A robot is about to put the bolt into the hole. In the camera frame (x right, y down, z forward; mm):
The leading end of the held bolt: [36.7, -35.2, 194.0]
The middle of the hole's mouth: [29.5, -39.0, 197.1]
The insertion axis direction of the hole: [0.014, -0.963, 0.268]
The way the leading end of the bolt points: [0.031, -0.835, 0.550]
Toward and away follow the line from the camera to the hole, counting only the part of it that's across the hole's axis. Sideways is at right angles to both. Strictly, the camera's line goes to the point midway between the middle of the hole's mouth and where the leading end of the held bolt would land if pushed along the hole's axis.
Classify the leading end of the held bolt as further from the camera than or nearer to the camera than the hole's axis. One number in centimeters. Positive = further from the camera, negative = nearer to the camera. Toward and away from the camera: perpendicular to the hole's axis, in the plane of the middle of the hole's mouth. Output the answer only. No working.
-0.1
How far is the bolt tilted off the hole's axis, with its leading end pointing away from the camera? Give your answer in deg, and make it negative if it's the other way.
17.7
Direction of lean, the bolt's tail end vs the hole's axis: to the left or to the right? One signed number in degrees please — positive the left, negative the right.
-2.1
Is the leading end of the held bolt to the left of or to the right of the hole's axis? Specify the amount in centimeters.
0.8 cm right
